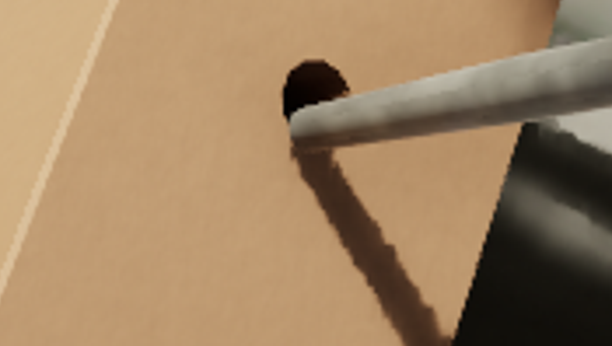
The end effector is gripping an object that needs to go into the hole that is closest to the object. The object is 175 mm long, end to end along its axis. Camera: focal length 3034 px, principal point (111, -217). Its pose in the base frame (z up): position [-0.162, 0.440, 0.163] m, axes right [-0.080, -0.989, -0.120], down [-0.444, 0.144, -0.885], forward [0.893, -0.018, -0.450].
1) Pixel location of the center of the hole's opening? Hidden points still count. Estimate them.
(317, 103)

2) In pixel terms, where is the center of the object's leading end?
(305, 130)

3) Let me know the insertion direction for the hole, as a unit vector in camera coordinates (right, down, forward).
[-0.54, 0.22, 0.81]

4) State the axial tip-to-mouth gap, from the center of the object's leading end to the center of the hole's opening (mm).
1.0

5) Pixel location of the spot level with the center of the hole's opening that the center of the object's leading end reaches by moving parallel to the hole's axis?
(296, 132)

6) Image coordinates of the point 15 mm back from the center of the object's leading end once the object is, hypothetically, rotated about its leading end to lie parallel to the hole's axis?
(446, 100)

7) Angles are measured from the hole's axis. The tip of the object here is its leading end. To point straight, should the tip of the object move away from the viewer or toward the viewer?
away

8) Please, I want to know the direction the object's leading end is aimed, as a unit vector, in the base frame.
[0.64, 0.62, -0.46]

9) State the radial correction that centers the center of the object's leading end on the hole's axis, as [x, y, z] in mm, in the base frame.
[2.0, -1.8, 0.7]

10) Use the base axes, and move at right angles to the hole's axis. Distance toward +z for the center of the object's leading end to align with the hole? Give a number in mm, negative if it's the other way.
0.7

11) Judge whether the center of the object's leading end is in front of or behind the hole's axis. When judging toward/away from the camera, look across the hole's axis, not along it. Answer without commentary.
in front

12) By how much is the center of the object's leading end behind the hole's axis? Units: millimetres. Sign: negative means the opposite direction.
-2.3
